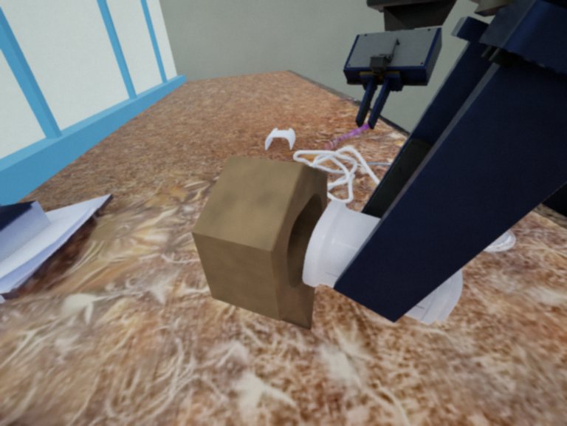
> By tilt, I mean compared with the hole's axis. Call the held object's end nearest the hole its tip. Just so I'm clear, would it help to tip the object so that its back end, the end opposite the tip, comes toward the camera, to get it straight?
Yes

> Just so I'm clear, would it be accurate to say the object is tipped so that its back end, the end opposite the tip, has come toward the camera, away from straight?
No

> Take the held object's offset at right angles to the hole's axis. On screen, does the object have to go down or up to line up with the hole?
Down

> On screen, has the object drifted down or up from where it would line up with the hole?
Up

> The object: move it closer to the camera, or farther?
Closer

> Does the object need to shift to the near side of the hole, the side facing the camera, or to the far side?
near

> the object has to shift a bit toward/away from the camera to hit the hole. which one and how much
toward, 3.7 mm

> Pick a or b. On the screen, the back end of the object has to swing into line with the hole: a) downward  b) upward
b
